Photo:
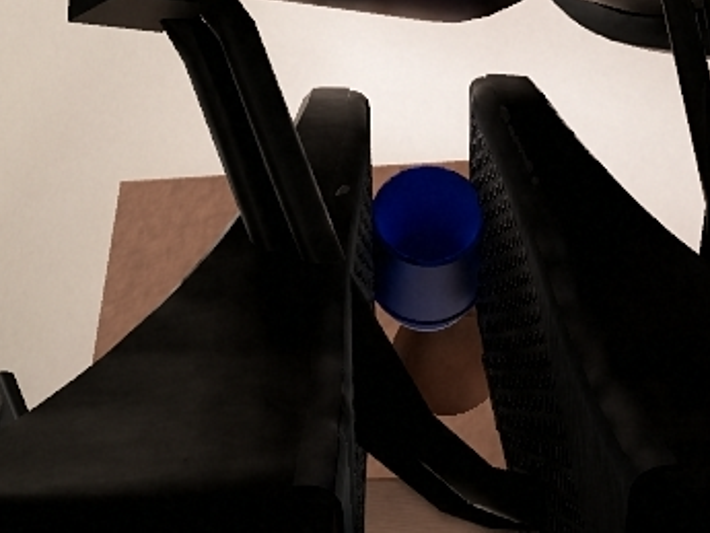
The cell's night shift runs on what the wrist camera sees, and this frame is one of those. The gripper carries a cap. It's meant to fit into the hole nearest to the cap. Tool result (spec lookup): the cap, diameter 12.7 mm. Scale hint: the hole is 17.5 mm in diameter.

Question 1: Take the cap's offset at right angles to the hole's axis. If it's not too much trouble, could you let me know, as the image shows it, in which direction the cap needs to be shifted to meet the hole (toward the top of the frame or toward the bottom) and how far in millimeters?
Toward the top of the frame, 5.8 mm
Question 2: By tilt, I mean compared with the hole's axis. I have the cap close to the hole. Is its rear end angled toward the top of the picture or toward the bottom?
Top
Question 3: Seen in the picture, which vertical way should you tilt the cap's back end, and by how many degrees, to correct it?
Down, 9°
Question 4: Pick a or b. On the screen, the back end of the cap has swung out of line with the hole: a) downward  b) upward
b
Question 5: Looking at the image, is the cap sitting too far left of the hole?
No
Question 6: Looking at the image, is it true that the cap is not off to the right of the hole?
No
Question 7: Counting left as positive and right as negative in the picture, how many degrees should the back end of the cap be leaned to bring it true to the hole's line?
12°
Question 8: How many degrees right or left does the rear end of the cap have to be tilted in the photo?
12° left.
